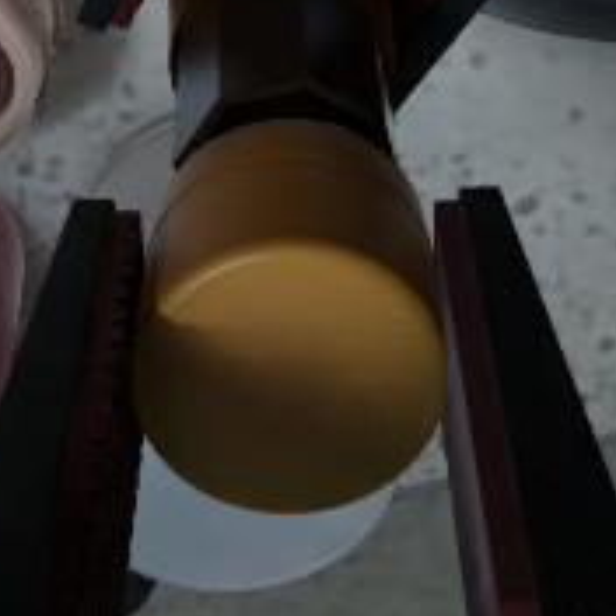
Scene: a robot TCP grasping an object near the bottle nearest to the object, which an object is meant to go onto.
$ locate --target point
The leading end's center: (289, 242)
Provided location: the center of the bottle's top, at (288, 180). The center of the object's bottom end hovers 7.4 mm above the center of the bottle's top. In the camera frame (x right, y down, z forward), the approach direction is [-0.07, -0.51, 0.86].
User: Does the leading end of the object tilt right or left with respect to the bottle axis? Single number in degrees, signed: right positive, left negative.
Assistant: 1

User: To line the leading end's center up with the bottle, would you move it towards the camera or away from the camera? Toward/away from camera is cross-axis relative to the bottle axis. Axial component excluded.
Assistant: towards

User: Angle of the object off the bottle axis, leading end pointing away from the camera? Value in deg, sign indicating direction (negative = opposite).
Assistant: 6

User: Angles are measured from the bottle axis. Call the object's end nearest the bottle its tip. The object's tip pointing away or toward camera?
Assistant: away
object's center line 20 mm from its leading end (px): (290, 327)
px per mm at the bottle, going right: 8.2
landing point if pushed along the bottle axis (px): (288, 208)
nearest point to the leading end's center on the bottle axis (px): (290, 213)
